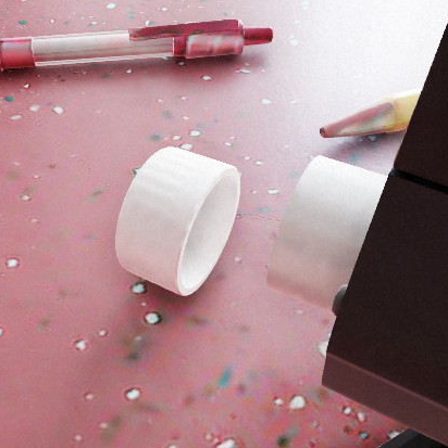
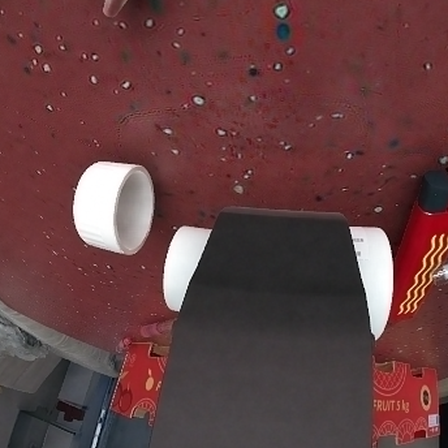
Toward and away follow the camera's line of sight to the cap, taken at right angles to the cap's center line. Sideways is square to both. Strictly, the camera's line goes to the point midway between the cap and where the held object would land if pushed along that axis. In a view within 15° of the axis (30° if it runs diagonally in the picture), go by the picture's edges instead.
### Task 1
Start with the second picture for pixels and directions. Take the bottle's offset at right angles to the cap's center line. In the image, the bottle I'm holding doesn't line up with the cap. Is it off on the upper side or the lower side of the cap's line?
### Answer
lower

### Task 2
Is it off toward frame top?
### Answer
No

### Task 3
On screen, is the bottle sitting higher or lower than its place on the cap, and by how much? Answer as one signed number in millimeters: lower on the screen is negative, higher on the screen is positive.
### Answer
-15.8 mm

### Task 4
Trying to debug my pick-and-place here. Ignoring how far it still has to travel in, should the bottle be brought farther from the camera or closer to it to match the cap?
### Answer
Farther

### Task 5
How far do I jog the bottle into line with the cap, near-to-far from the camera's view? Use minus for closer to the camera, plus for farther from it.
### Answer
+4.0 mm

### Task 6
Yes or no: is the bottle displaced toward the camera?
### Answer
Yes
